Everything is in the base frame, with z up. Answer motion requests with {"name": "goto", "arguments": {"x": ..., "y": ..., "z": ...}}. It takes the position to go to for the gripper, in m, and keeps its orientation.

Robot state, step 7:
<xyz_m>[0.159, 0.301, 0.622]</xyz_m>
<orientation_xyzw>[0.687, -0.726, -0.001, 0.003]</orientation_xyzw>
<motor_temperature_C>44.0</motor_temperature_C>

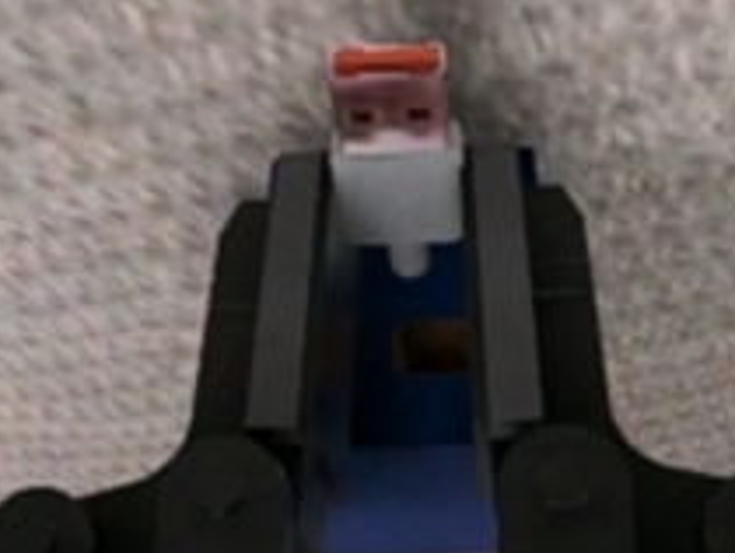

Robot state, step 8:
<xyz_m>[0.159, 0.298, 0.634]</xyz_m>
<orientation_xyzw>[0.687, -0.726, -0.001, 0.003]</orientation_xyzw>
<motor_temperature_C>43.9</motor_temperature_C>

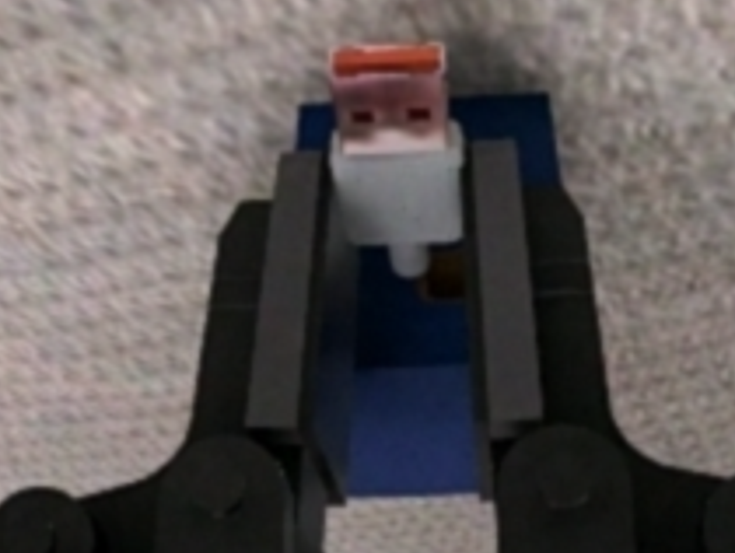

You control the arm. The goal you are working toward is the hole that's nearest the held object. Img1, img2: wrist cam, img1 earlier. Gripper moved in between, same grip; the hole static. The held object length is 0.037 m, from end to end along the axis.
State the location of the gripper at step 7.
[0.159, 0.301, 0.622]
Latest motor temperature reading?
43.9 C
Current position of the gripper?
[0.159, 0.298, 0.634]
